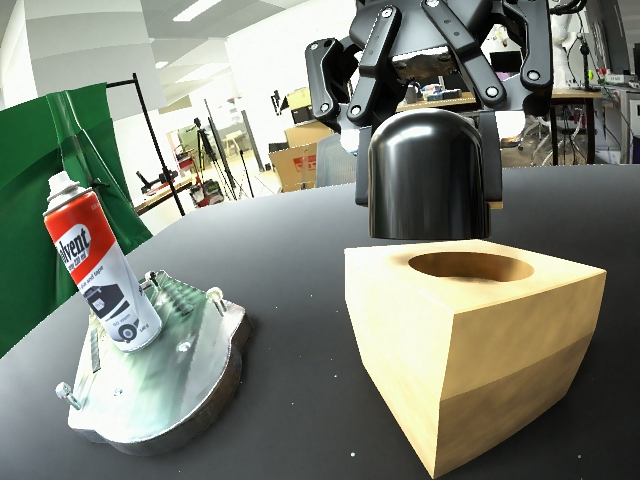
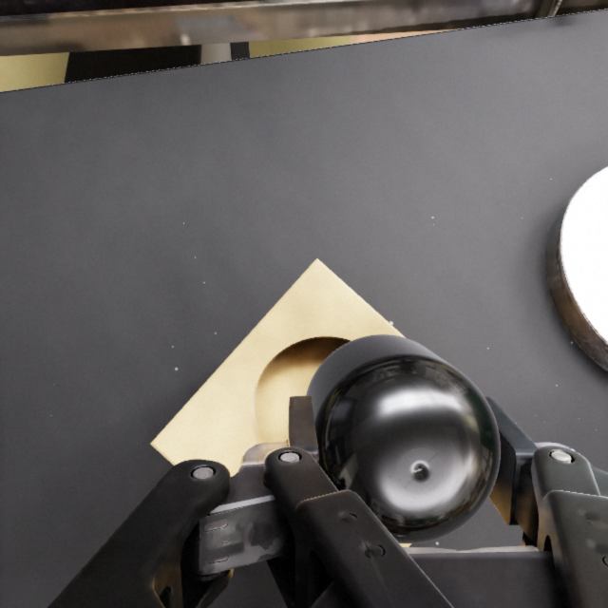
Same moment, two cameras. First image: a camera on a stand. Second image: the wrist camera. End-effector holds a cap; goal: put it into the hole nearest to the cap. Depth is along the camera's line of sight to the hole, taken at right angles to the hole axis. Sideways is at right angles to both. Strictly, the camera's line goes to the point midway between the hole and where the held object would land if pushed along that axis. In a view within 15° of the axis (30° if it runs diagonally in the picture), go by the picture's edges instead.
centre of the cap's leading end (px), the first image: (429, 236)
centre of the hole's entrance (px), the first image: (471, 264)
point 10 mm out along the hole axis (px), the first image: (473, 240)
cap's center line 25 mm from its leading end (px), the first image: (428, 177)
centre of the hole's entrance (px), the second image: (326, 412)
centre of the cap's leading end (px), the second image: (381, 411)
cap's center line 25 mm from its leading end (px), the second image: (396, 434)
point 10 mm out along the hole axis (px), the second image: (326, 418)
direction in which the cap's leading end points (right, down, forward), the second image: [-0.03, -0.07, 1.00]
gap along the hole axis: 11 mm
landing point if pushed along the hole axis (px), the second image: (377, 404)
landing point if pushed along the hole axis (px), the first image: (428, 261)
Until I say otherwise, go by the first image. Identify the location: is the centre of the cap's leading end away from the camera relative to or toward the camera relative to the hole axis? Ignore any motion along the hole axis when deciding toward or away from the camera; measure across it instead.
away
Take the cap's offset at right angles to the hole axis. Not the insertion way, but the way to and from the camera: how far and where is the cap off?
1 mm too far from the camera
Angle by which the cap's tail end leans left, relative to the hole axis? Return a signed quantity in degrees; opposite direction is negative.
2
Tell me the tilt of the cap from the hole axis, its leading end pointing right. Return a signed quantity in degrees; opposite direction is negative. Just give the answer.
2
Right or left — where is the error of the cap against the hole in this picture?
Left
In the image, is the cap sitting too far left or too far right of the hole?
Left
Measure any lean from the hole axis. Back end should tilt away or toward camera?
toward
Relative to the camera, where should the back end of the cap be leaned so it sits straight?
Toward the camera
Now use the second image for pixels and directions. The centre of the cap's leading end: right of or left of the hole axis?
right
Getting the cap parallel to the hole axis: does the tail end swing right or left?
left
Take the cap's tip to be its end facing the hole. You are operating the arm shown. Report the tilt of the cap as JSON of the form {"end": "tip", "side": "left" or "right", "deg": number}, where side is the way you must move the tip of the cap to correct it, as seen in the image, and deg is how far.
{"end": "tip", "side": "right", "deg": 3}
